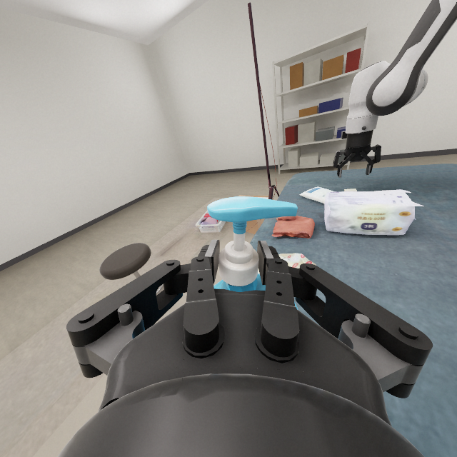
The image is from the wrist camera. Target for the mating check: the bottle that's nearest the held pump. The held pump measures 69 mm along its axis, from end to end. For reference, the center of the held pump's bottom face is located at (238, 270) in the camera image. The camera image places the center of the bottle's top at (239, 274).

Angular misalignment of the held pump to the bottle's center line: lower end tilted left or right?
left
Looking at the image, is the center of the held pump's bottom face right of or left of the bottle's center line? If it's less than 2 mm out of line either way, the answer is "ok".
ok
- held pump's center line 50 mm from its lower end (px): (239, 223)
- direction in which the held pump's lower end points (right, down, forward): [0.01, 0.86, 0.51]
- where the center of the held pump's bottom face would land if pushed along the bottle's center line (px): (239, 274)
